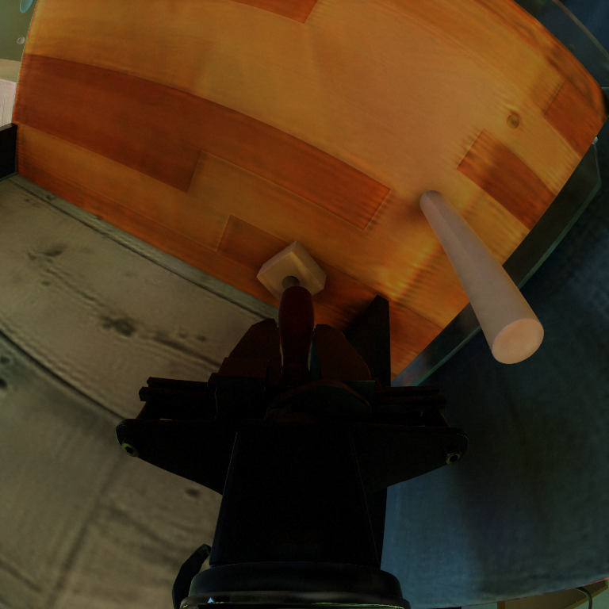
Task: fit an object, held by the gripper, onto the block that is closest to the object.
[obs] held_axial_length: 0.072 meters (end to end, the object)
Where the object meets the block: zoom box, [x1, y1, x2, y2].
[200, 210, 380, 390]
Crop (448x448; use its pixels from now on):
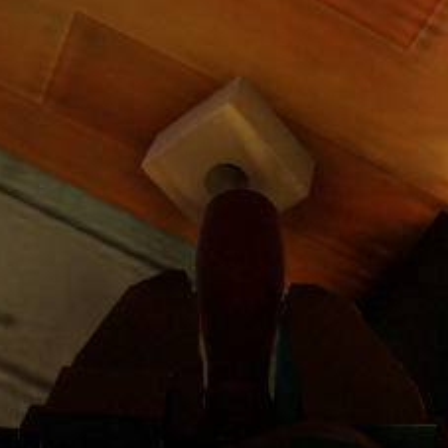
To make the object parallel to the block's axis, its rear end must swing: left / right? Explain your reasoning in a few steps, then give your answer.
Leading end at [240, 220]
50 mm back along its center line: [237, 389]
If it were straight, that would be at [189, 384]
The difference has a component of 47.2 px right
At about 5.9 px/mm, that's 47.2 / 5.9 = 8.0 mm
Its rear end leans asin(8.0 / 50) = 9° that way, so its leading end points left
Final answer: left
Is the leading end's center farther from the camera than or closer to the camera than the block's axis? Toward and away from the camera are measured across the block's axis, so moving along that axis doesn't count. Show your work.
Leading end at [240, 220], block at [223, 181]
Gap along the axis ≈ 16.2 mm
Pushed straight on, it lands at [252, 182]
Its miss has a component of 8.3 px closer to the camera
Scale that way ≈ 3.55 px/mm
Offset = 8.3 / 3.55 = 2.3 mm
Final answer: closer
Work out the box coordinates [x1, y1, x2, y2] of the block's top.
[138, 101, 310, 251]
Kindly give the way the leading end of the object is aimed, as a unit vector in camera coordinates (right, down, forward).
[-0.01, -0.59, 0.81]
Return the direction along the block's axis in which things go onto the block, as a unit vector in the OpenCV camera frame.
[0.16, -0.57, 0.81]
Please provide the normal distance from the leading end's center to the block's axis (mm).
7.1
